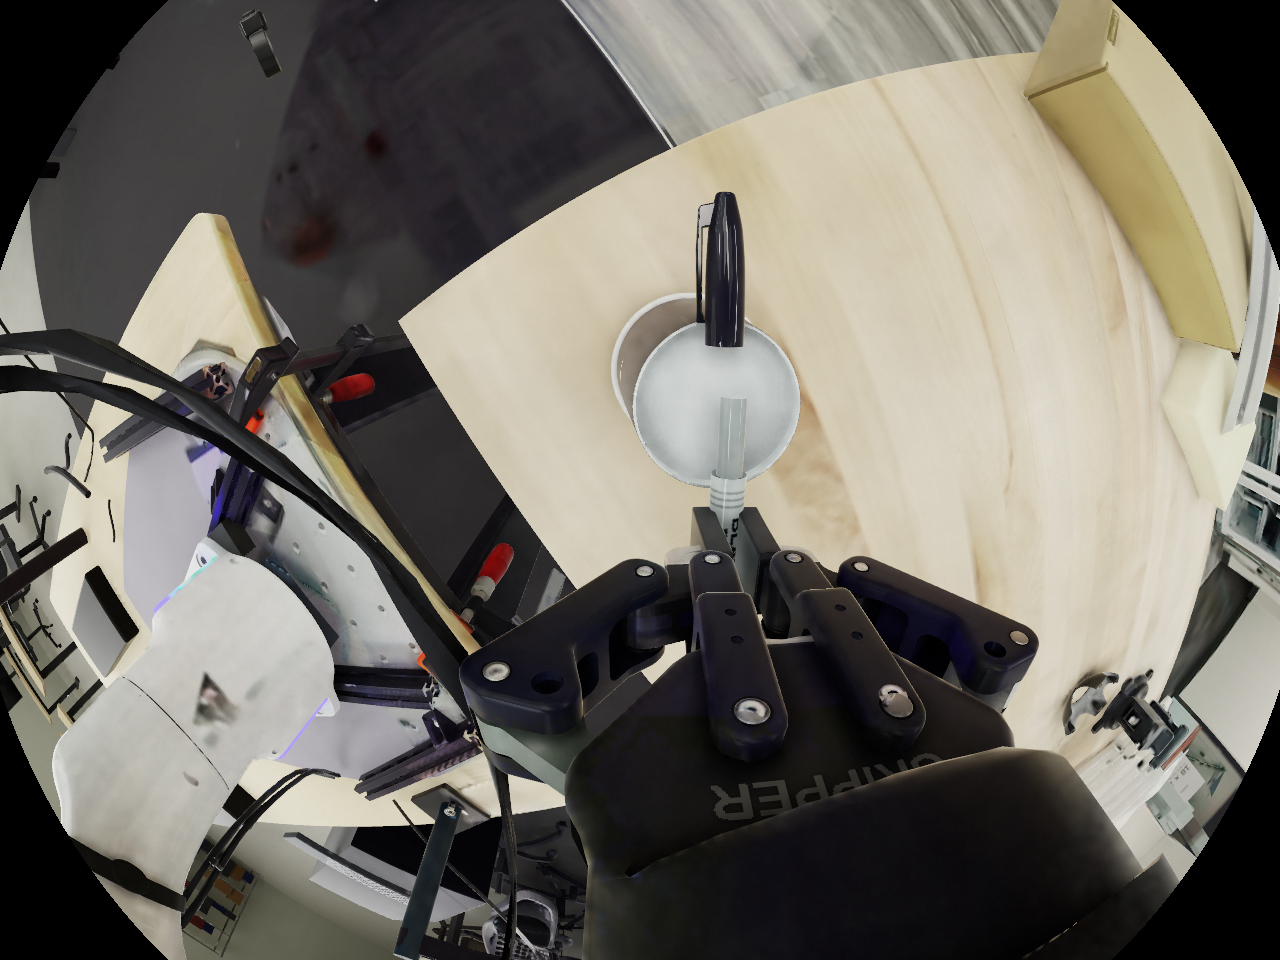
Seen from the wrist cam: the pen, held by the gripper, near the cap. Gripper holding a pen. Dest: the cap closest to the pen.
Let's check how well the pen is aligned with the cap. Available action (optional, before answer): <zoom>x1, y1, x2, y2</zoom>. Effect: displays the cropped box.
<zoom>630, 280, 820, 470</zoom>
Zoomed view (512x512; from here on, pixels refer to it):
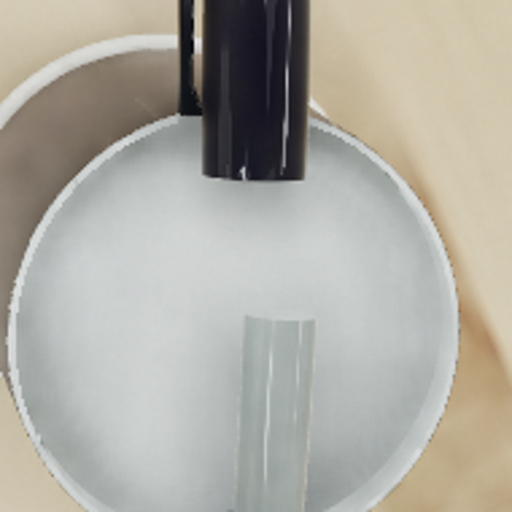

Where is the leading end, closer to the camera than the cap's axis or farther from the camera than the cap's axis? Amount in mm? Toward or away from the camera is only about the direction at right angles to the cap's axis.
Hard to tell from this view: somewhere between 6.0 mm closer and 12.0 mm farther. A closer look or another angle would help.

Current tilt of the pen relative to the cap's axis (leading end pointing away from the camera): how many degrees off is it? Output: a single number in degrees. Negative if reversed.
2
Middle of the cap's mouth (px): [253, 178]
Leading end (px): [280, 314]
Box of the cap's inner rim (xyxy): [210, 174, 296, 181]
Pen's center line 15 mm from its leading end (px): [273, 434]
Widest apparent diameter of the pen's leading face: 73 px
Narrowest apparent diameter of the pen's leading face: 11 px
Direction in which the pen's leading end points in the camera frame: [0.01, -0.94, -0.33]
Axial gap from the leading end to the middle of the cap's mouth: 16.3 mm
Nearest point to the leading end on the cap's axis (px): [249, 309]
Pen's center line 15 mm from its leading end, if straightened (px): [273, 433]
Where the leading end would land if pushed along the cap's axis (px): [285, 181]
